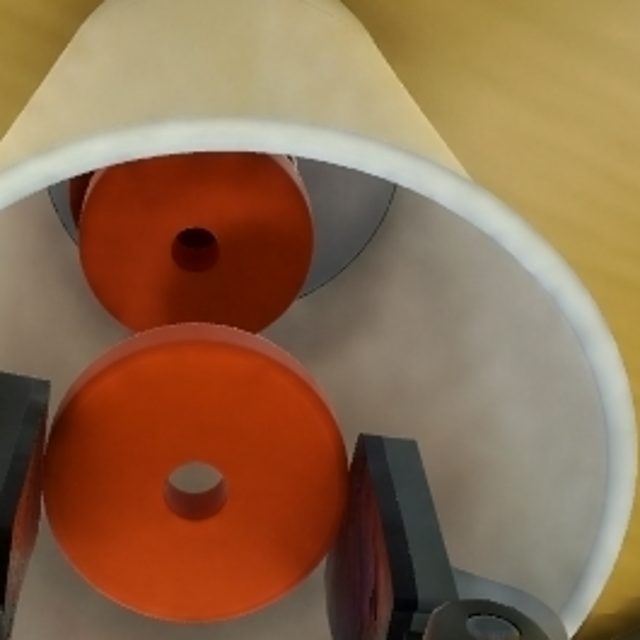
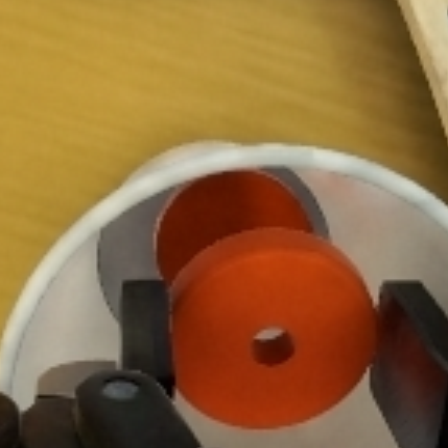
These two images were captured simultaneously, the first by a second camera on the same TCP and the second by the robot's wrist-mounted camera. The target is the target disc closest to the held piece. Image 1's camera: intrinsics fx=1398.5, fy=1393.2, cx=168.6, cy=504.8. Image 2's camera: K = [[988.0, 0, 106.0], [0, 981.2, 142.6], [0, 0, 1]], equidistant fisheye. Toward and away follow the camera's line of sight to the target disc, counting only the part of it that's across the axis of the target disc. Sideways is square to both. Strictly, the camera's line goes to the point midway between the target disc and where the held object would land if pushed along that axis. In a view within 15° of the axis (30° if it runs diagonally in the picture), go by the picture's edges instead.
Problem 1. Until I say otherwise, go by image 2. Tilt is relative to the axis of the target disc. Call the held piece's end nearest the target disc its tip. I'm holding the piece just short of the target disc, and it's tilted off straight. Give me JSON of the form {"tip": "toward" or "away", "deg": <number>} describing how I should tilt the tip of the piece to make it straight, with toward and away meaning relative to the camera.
{"tip": "away", "deg": 11}
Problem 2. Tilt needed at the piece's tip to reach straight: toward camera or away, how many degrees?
Away, 11°
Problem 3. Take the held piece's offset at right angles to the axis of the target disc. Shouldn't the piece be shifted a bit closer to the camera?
No
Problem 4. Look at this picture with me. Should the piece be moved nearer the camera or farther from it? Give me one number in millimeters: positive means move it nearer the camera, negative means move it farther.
-2.1 mm
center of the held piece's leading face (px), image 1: [194, 461]
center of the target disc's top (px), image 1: [196, 251]
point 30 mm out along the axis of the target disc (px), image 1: [194, 347]
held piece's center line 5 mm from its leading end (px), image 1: [195, 476]
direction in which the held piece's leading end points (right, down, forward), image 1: [0.00, -0.41, 0.91]
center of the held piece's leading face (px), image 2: [265, 318]
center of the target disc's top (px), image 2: [235, 250]
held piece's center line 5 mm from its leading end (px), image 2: [269, 332]
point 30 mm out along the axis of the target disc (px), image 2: [251, 288]
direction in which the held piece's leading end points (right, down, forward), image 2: [0.01, -0.36, 0.93]
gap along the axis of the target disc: 54.8 mm
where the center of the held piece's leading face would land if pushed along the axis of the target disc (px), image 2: [233, 241]
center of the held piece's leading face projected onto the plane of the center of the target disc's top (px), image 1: [198, 264]
